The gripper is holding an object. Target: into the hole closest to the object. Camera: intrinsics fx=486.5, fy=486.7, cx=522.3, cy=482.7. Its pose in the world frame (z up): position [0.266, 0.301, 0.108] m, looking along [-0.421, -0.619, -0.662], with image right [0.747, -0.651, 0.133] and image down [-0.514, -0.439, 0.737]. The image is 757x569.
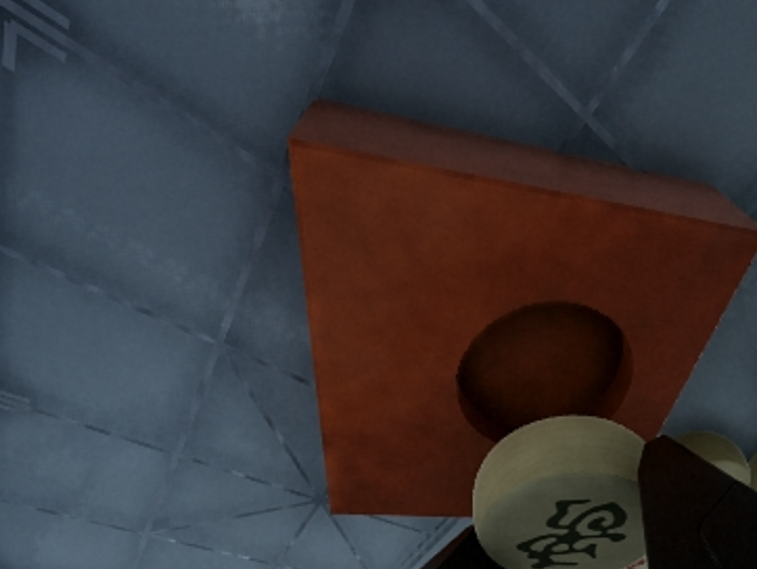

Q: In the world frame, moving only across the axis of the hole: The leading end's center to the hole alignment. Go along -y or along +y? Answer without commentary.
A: +y
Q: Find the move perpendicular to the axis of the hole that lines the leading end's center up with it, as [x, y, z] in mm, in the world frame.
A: [5.1, 8.0, 0.0]
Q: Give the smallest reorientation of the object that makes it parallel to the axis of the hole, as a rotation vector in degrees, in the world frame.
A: [3, 5, 0]
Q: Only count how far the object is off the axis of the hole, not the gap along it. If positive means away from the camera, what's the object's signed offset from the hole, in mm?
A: +9 mm
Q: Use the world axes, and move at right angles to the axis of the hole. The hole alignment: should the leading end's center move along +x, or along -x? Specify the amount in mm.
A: +x, 5 mm
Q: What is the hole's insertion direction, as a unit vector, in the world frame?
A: [0.00, 0.00, -1.00]
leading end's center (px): (566, 479)
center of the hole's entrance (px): (545, 385)
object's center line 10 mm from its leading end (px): (570, 520)
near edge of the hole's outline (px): (524, 306)
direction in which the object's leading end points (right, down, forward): [-0.03, -0.75, 0.66]
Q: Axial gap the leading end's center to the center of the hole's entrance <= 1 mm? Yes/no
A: no
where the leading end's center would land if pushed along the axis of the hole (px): (550, 419)
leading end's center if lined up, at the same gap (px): (562, 445)
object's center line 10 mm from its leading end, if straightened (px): (576, 519)
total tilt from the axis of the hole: 6.1 degrees
